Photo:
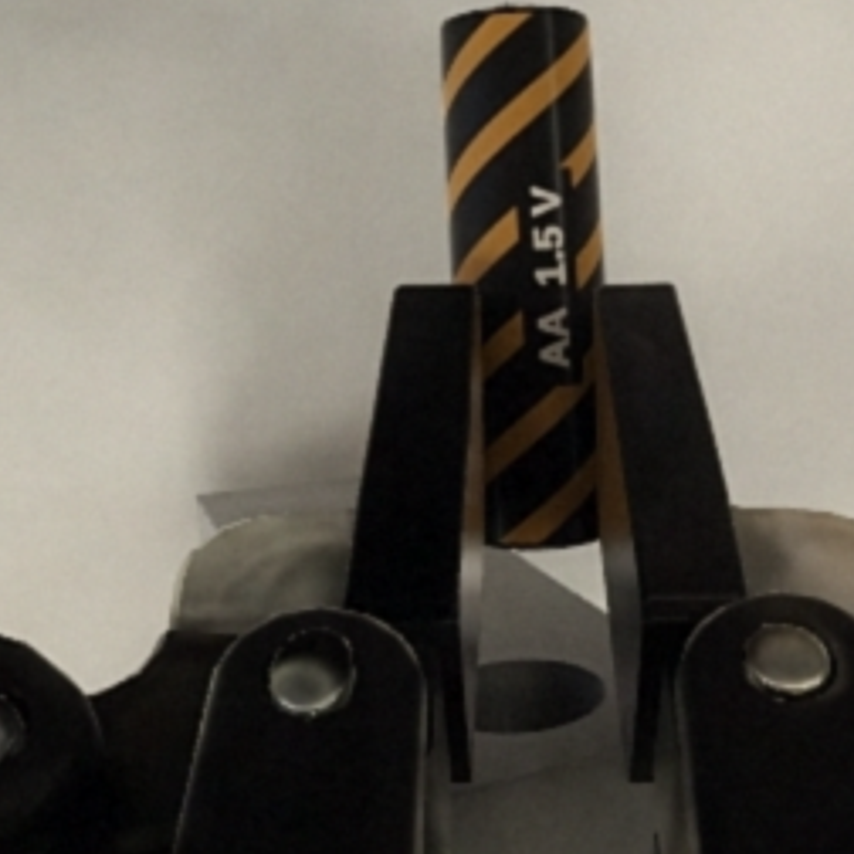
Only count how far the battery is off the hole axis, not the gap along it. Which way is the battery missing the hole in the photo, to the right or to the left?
It's missing it to the right.
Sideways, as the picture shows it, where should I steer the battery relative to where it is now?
Further left
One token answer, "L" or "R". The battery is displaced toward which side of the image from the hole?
R
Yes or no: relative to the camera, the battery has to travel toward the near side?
Yes
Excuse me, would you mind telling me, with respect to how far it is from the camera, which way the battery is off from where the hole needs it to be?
Too far from the camera
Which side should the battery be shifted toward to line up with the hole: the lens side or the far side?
the lens side
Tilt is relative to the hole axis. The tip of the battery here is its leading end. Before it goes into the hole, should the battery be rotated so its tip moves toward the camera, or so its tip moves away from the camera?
It should be rotated so its tip moves away from the camera.
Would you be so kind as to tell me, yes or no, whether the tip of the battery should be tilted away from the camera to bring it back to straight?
Yes
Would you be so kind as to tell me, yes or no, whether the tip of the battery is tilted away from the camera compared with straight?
No
